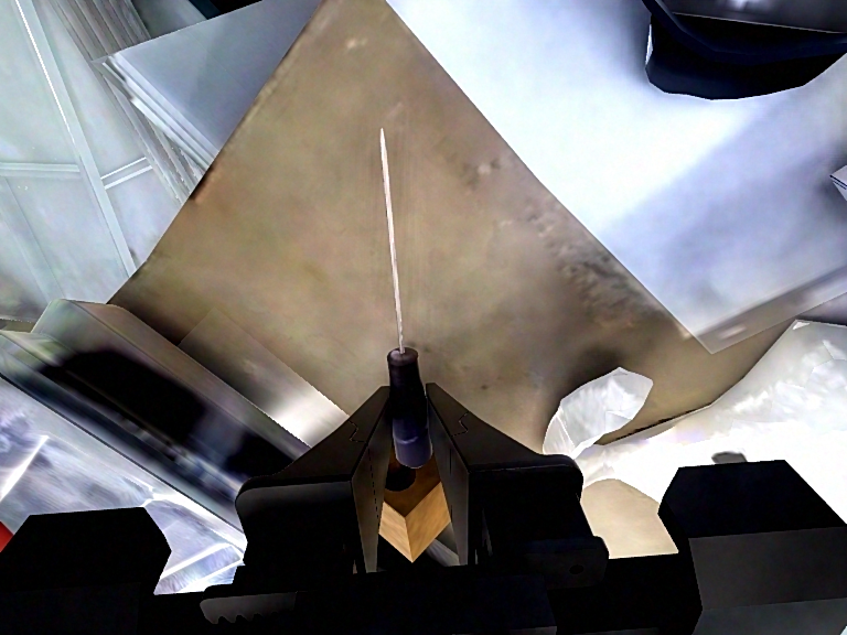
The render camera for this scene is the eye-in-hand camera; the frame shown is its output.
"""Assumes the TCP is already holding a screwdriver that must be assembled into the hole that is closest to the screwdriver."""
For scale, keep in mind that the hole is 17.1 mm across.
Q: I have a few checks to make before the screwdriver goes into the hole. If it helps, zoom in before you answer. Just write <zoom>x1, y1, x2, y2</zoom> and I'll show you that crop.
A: <zoom>320, 300, 560, 540</zoom>
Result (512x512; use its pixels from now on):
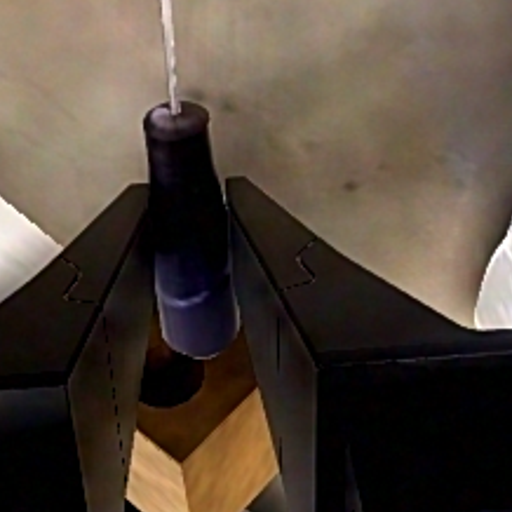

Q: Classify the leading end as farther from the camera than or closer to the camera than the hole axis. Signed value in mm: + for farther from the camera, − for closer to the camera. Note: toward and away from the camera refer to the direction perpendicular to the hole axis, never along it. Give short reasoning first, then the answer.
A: Leading end at (202, 340), hole at (166, 374)
Gap along the axis ≈ 18.5 mm
Pushed straight in, it lands at (210, 398)
Its miss has a component of 31.6 px closer to the camera
Scale that way ≈ 3.83 px/mm
Offset = 31.6 / 3.83 = 8.3 mm
Answer: -8.3

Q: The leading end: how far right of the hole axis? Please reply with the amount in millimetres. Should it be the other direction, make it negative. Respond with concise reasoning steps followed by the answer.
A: Leading end at (202, 340), hole at (166, 374)
Gap along the axis ≈ 18.5 mm
Pushed straight in, it lands at (210, 398)
Its miss has a component of 39.8 px right
Scale that way ≈ 4.64 px/mm
Offset = 39.8 / 4.64 = 8.6 mm
Answer: 8.6

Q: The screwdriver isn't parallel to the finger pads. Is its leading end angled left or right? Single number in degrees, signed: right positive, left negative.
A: 2

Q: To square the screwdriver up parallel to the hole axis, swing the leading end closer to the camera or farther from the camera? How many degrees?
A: 2 degrees farther

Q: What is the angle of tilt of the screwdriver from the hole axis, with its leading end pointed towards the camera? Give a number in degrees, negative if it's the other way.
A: 2

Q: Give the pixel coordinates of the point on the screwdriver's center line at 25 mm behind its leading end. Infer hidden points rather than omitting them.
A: (192, 250)

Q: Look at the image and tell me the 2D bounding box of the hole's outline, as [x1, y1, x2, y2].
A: [128, 344, 204, 407]

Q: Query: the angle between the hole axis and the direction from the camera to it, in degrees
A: 39

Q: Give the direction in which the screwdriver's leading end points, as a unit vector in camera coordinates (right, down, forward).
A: [0.07, 0.85, 0.52]
